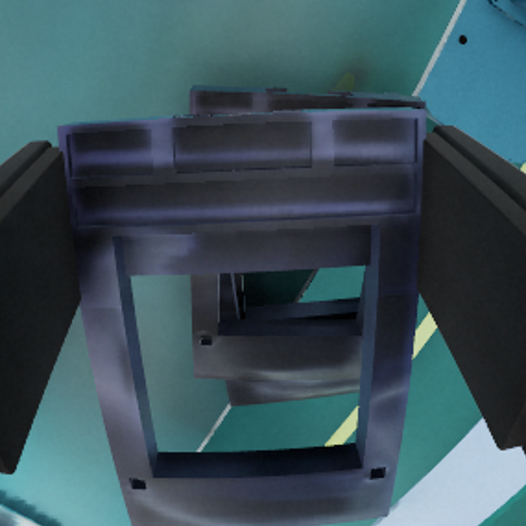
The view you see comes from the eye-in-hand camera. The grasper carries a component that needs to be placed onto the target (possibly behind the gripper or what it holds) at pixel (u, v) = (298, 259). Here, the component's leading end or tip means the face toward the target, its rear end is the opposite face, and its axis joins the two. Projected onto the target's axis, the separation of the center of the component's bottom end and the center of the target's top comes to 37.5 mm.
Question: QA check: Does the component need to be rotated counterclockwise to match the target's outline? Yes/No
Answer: No
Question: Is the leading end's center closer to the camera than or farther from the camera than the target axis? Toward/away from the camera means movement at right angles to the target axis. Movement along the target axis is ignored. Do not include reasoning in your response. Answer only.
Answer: closer
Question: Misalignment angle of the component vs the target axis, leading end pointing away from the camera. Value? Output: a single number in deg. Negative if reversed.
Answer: 9
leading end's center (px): (251, 349)
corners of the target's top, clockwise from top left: (187, 89), (427, 101), (375, 378), (192, 379)
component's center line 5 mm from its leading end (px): (252, 364)
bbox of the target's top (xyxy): [187, 89, 427, 379]
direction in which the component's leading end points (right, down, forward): [-0.02, -0.20, 0.98]
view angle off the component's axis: 30 deg
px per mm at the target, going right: 4.1
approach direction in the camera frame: [-0.01, -0.36, 0.93]
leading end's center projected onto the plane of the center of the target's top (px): (249, 247)
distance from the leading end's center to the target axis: 12.4 mm
